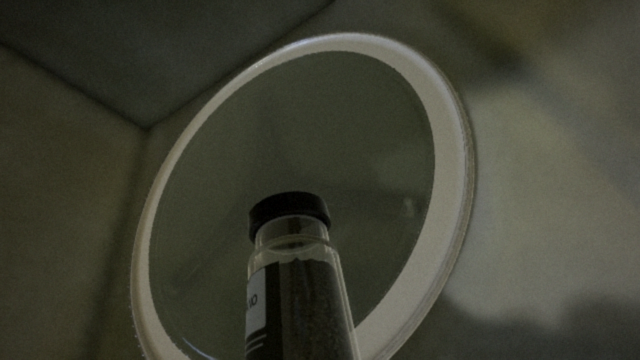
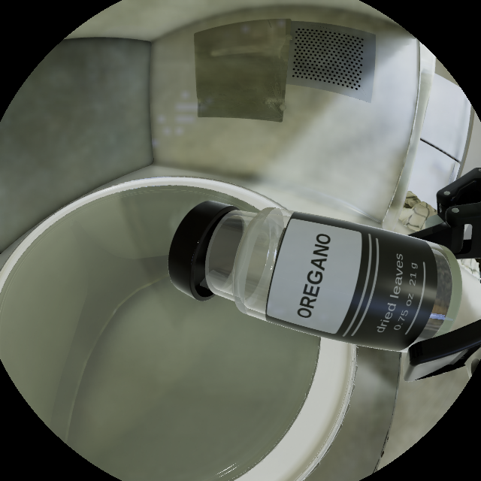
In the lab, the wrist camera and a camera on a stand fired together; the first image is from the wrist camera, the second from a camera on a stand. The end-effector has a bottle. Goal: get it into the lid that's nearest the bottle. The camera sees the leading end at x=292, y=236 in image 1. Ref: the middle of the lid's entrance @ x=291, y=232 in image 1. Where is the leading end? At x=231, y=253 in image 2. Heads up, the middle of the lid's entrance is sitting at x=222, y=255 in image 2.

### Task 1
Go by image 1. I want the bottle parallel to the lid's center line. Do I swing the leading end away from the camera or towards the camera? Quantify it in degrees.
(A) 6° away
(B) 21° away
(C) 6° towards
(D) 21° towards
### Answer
C

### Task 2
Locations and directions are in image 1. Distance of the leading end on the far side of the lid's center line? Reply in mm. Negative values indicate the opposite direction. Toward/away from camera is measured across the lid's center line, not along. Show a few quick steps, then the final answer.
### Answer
Image 1: leading end at x=292, y=236, lid at x=291, y=232
Image 2: leading end at x=231, y=253, lid at x=222, y=255
Let g be the gap along the axis, d the offset away from image 1's camera, and s the offset to the right in image 1
s ≈ 0.2 mm
In image 1 it looks 2.3 mm out along the axis: 0.89 g + 0.46 d = 2.3
In image 2 it looks -2.4 mm across the axis (down is positive): 0.95 d - 0.31 s = -2.4
Solving: g = 3.9 mm, d = -2.5 mm
So: -2.5

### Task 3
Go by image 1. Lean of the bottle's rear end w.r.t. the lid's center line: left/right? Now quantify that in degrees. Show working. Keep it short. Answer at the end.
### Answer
Leading end at x=292, y=236
50 mm back along its center line: x=301, y=343
If it were straight, that would be at x=308, y=344
The difference has a component of 6.9 px left
At about 2.48 px/mm, that's 6.9 / 2.48 = 2.8 mm
Its rear end leans asin(2.8 / 50) = 3° that way, so its leading end points right
So: 3° left
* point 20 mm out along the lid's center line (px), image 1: x=296, y=267
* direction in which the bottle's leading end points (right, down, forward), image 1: [-0.15, -0.71, 0.69]
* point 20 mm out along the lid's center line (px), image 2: x=264, y=271
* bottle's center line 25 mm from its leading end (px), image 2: x=287, y=267
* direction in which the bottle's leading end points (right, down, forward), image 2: [-0.89, -0.20, 0.41]
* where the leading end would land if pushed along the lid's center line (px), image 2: x=223, y=250
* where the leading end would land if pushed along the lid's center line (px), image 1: x=291, y=230

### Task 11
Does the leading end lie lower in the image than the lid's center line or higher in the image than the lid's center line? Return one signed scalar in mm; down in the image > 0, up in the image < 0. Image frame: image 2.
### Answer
-2.4
